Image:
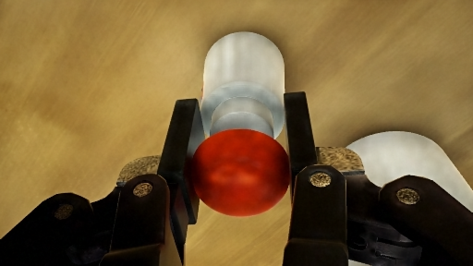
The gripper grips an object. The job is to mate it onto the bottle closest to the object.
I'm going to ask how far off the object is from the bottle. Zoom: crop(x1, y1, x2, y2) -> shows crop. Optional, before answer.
crop(170, 70, 330, 230)
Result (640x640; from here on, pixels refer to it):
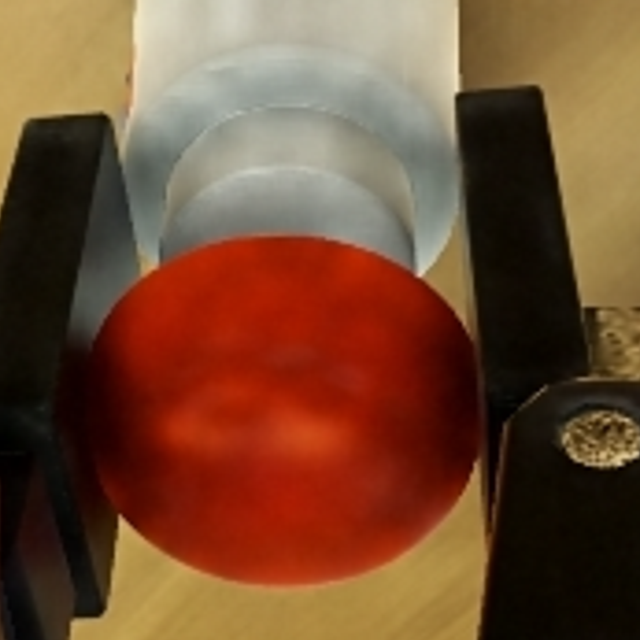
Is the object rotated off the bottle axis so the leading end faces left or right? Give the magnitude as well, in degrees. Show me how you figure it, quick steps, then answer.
Leading end at (284, 385)
10 mm back along its center line: (280, 481)
If it were straight, that would be at (280, 479)
The difference has a component of 0.3 px left
At about 14.06 px/mm, that's 0.3 / 14.06 = 0.0 mm
Its tail end leans asin(0.0 / 10) = 0° that way
So: 0°
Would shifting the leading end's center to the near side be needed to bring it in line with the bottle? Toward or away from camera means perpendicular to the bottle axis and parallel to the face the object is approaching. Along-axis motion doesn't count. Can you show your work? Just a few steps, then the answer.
Leading end at (284, 385), bottle at (286, 277)
Gap along the axis ≈ 16.4 mm
Pushed straight on, it lands at (288, 254)
Its miss has a component of 22.8 px to the near side
Scale that way ≈ 9.41 px/mm
Offset = 22.8 / 9.41 = 2.4 mm
So: no
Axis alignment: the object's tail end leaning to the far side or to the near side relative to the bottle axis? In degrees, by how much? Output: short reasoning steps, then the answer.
If it were straight, the object would be seen about 42° from end-on
It's seen about 43° from end-on
Its tail end leans 43 - 42 = 1° to the far side, so its leading end points to the near side
So: far side, 1°
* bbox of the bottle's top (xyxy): [158, 171, 415, 374]
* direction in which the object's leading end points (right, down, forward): [0.04, -0.62, 0.79]
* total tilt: 1°
